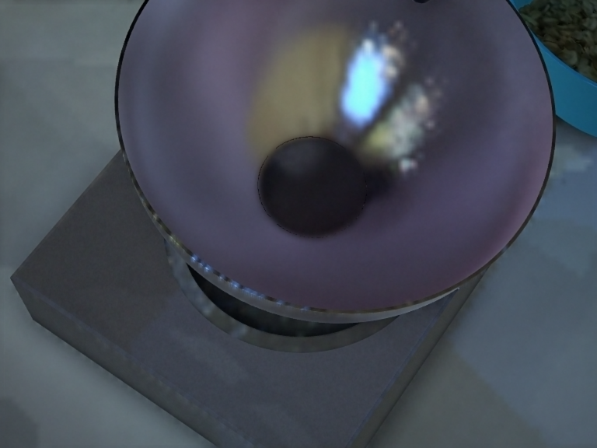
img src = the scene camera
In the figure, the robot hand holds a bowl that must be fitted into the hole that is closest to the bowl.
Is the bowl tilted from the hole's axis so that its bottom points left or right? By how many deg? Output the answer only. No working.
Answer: left, 6 deg
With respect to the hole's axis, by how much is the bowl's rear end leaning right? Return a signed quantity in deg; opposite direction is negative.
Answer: 6
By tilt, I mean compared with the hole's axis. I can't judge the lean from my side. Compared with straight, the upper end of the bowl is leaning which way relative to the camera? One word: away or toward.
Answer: toward
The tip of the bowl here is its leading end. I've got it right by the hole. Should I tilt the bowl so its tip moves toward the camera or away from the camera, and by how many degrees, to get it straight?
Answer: Tip toward the camera, 5°
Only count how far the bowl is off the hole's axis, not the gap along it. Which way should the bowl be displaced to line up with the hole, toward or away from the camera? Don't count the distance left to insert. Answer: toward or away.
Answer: toward
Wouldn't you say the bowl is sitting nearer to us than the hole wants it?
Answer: No
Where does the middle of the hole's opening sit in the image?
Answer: [301, 222]
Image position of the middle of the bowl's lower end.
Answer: [312, 186]
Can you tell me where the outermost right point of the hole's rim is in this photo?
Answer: [423, 221]
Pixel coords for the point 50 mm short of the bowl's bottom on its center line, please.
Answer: [332, 120]
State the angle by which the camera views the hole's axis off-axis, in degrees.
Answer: 26 deg
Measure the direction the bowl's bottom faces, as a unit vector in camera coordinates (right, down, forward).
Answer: [-0.10, 0.35, 0.93]
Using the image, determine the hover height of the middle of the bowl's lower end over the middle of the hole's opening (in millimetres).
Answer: 14.0 mm
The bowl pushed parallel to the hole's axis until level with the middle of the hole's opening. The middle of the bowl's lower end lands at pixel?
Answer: [312, 206]
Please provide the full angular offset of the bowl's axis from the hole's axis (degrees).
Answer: 8 deg
